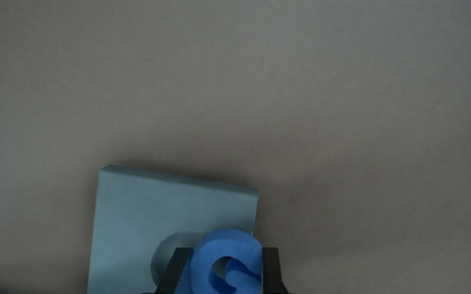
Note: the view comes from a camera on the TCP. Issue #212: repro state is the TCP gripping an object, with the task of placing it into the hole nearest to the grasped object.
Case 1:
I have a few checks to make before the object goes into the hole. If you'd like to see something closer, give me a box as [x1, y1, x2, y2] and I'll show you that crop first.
[90, 14, 370, 294]
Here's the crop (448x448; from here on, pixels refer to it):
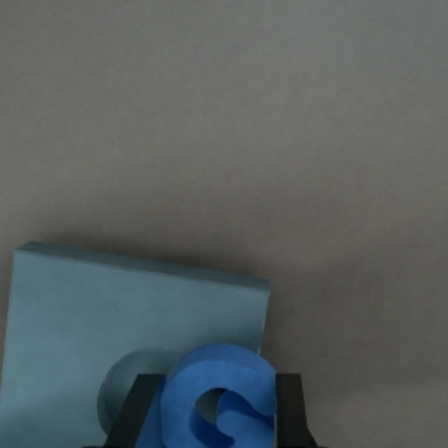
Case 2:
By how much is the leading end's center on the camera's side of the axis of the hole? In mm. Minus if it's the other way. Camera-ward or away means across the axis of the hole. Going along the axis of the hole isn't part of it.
9.3
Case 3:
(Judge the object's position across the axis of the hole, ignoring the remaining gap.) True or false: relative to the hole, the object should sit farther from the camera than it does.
True
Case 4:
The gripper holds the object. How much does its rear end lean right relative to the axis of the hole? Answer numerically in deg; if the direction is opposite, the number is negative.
1
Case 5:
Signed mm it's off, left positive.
-15.9 mm
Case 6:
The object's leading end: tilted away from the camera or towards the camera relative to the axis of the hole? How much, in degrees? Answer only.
Towards, 1 degree
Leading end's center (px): (221, 394)
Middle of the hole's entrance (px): (159, 404)
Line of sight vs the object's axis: 26 degrees
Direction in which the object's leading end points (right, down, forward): [0.05, -0.17, 0.98]
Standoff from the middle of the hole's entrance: 2.4 mm
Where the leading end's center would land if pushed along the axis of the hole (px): (222, 390)
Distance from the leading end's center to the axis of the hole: 18.4 mm
